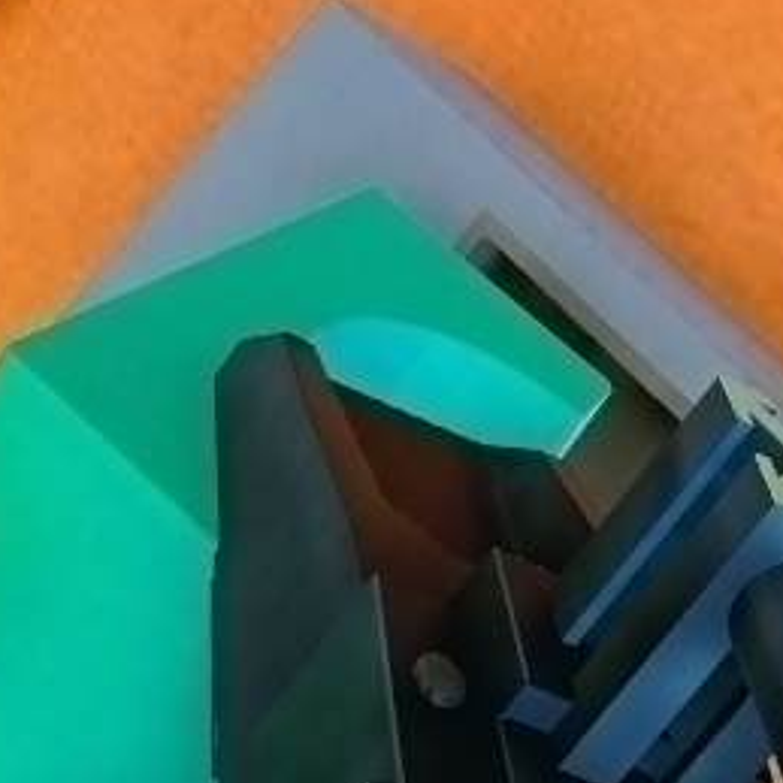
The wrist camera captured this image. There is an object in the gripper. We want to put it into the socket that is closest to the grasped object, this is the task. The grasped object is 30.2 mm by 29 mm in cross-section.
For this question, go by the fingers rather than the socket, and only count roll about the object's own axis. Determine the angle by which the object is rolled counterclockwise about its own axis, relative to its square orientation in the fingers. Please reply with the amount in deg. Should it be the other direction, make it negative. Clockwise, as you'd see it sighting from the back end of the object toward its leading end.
1.2
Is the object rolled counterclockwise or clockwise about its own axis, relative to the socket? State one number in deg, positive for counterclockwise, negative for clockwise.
0.2
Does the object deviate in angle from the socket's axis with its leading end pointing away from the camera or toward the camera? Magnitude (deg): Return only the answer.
Away, 4.3°
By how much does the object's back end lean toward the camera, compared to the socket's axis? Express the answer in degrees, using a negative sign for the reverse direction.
4.3
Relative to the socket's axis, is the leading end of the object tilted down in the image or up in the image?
Up
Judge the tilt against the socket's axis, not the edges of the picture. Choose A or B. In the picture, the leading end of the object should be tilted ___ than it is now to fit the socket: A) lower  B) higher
A
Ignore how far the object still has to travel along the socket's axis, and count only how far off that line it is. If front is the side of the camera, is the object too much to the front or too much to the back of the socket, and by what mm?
Too much to the back, 4.8 mm.
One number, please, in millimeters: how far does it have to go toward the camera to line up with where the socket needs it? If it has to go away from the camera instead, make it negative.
+4.8 mm
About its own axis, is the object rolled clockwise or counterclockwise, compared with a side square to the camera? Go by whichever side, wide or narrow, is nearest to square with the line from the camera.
Counterclockwise
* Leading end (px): (404, 405)
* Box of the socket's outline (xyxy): [287, 233, 700, 698]
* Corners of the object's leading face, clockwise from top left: (373, 181), (617, 385), (434, 629), (207, 423)
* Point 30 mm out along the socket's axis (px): (349, 435)
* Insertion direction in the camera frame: [0.37, 0.31, 0.87]
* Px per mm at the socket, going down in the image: 10.9
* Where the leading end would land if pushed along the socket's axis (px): (446, 413)
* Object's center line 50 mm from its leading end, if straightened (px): (112, 346)
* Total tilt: 20.4°
